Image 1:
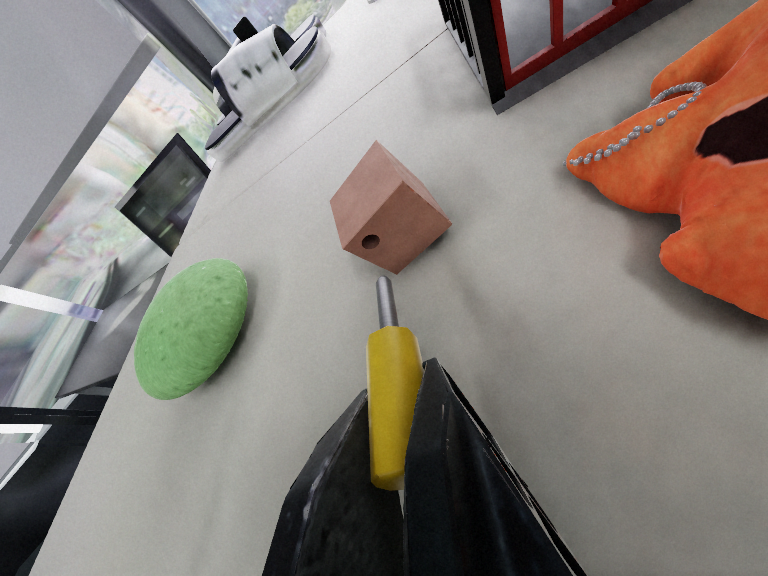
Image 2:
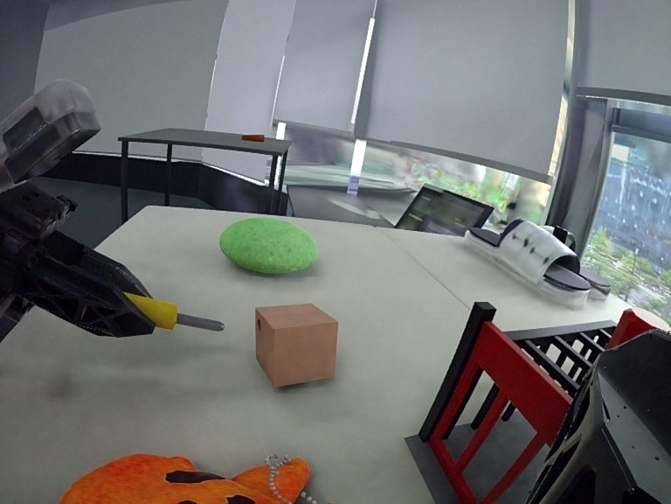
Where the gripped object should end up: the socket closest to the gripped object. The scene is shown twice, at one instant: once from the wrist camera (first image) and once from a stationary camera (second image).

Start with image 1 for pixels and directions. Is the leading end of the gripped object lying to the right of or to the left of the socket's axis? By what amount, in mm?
0.6 mm left

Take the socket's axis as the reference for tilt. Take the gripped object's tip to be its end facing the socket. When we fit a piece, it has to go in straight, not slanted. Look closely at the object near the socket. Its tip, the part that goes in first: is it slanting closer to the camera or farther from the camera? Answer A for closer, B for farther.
B

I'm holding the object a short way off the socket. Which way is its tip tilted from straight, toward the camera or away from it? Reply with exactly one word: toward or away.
away

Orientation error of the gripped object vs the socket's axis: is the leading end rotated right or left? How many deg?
8° right

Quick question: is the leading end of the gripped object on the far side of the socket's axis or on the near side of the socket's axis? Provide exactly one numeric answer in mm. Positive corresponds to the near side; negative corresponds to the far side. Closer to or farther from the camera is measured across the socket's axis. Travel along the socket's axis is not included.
0.0

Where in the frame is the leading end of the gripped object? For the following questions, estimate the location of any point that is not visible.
(383, 278)

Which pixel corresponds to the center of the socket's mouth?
(370, 242)

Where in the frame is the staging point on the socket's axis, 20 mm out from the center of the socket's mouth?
(383, 276)

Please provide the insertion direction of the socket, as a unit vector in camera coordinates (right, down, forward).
[-0.27, -0.75, 0.60]

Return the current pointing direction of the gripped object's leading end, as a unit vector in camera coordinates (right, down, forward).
[-0.08, -0.66, 0.74]

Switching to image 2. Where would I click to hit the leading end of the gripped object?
(223, 327)

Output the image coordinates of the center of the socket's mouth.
(259, 325)

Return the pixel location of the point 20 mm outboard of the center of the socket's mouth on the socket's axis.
(225, 328)

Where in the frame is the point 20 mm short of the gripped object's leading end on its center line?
(189, 320)

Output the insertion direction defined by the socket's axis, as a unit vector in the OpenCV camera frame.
[0.88, -0.01, 0.48]

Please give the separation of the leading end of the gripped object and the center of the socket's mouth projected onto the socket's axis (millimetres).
21.2

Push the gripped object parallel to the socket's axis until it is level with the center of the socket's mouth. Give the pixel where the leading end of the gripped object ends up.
(259, 324)

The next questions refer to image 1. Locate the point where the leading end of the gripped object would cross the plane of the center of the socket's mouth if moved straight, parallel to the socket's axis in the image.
(369, 242)
